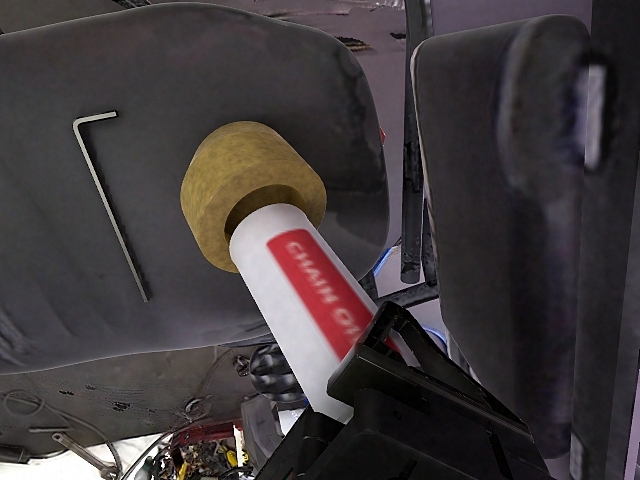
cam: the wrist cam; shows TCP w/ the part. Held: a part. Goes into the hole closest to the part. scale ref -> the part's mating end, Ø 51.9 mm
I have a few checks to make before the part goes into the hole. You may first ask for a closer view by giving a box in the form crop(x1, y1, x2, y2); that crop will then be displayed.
crop(140, 140, 410, 410)
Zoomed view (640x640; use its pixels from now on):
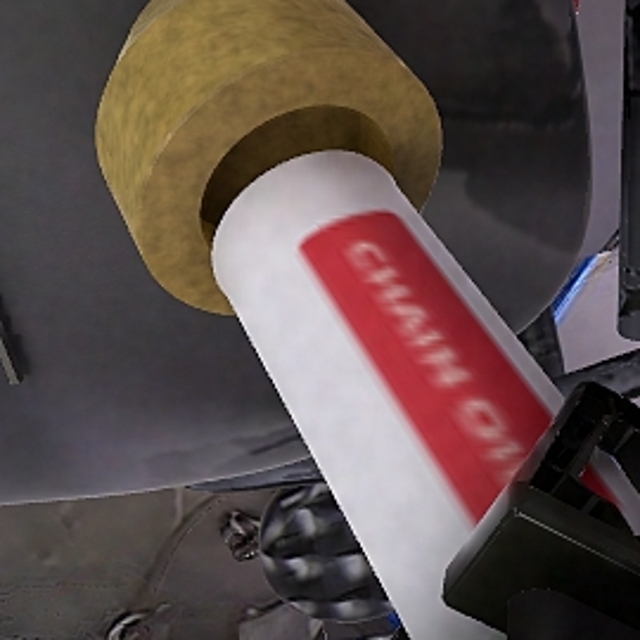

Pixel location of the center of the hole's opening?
(301, 194)

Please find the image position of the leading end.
(307, 232)

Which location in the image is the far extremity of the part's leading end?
(342, 283)

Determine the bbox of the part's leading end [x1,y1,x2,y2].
[210, 149, 396, 307]

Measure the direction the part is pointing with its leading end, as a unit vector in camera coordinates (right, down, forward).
[-0.49, -0.62, 0.61]

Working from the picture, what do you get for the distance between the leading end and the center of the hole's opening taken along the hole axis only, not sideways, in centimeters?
0.35 cm

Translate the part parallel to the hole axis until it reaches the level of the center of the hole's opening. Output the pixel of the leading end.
(302, 224)

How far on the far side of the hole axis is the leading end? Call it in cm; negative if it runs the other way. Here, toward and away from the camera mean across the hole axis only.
0.91
